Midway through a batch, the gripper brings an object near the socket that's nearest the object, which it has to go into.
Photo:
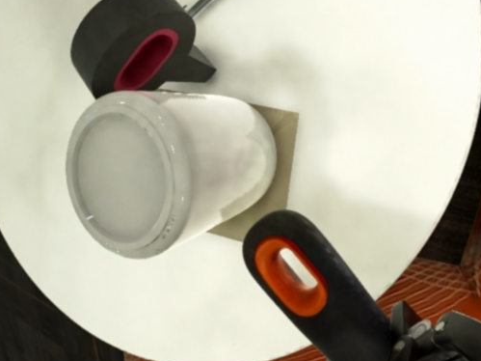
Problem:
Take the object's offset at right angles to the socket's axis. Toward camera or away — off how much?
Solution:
20.2 mm toward the camera.
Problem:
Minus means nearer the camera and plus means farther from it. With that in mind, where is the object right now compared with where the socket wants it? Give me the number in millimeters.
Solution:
-20.2 mm
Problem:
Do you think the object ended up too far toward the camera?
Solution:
Yes
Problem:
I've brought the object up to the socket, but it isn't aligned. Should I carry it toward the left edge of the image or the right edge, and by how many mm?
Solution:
The right edge, 9.1 mm
